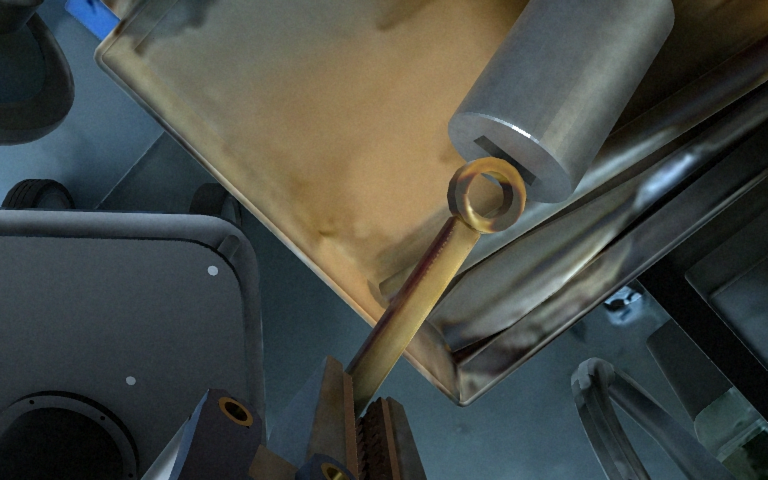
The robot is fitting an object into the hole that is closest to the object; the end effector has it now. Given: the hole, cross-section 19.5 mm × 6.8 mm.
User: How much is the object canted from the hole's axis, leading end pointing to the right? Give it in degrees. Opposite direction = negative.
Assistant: +1

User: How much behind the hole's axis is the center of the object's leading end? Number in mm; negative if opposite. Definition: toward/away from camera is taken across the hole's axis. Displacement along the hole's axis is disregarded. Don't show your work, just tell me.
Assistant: +0.3

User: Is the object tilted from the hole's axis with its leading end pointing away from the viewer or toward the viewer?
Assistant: toward

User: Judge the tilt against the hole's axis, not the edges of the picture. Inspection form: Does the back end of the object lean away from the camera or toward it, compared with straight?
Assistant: The back end leans 5° away from the camera.
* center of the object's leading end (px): (506, 165)
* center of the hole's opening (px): (507, 161)
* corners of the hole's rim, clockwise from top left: (472, 140), (483, 135), (543, 181), (530, 186)
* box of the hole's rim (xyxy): [472, 135, 543, 186]
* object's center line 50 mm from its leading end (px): (396, 330)
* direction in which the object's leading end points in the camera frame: [0.56, -0.81, 0.15]
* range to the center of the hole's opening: 19.0 cm
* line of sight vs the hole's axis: 66 degrees
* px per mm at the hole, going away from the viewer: 1.6
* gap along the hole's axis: 1.1 mm
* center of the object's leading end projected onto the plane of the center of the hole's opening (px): (508, 162)
